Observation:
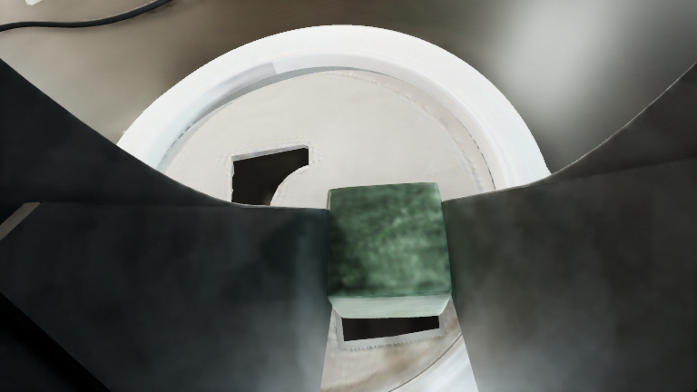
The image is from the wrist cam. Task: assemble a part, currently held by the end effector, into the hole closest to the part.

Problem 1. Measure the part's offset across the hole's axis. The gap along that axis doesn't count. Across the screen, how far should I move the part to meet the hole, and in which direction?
1.8 mm to the left
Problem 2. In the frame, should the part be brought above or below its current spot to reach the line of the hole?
Below
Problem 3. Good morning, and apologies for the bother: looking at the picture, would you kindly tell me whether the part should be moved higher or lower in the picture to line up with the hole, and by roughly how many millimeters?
Lower, by 3.1 mm
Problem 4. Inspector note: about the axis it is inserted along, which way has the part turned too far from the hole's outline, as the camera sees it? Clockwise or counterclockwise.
clockwise
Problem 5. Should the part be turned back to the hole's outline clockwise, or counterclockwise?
counterclockwise
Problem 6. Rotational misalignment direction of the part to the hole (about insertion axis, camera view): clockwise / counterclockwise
clockwise
